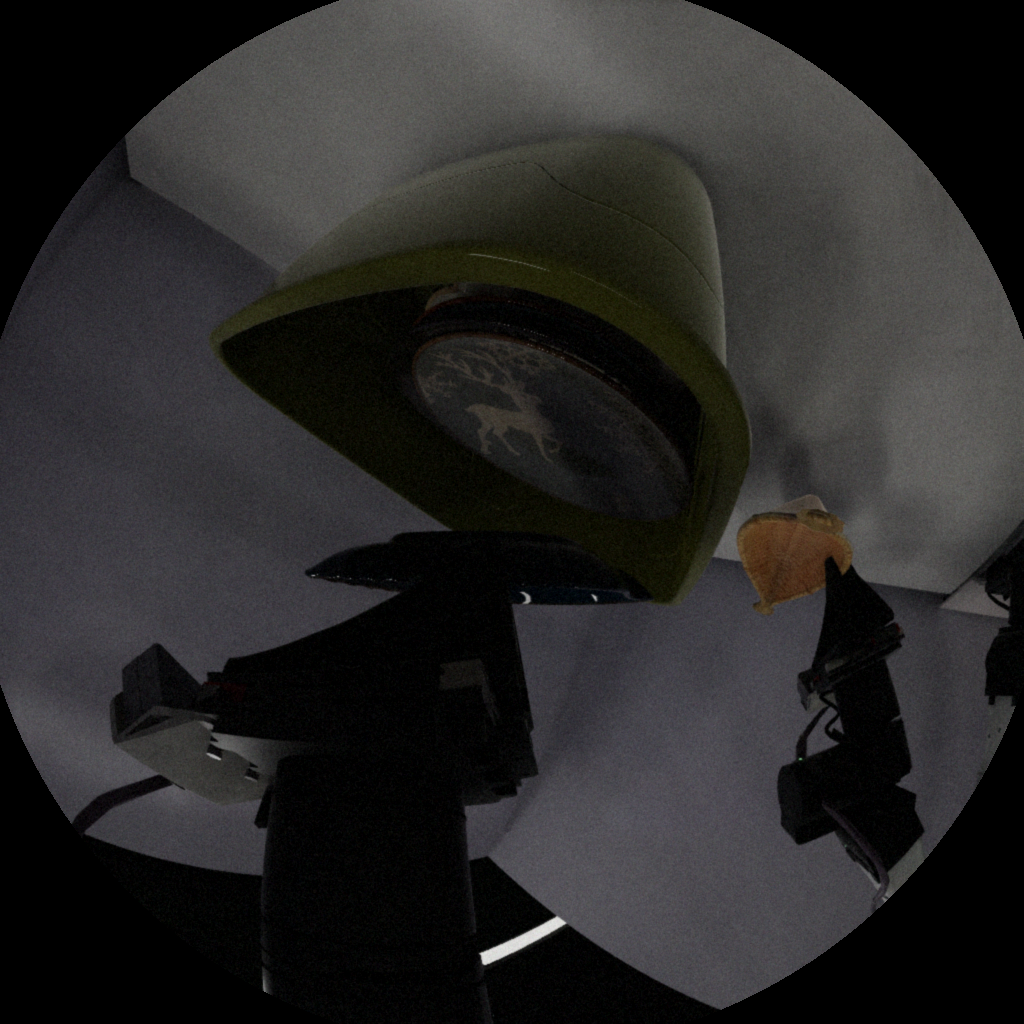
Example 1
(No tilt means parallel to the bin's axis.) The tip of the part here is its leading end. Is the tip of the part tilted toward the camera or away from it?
away

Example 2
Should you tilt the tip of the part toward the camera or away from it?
toward

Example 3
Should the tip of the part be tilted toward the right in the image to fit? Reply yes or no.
yes

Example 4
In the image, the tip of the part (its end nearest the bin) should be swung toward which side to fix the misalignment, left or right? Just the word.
right

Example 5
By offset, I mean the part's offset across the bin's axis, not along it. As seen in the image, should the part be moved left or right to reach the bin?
Left

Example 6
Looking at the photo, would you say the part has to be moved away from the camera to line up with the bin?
Yes

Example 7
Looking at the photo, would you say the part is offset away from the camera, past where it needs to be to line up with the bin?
No

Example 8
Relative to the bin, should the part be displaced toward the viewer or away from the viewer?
Away from the viewer
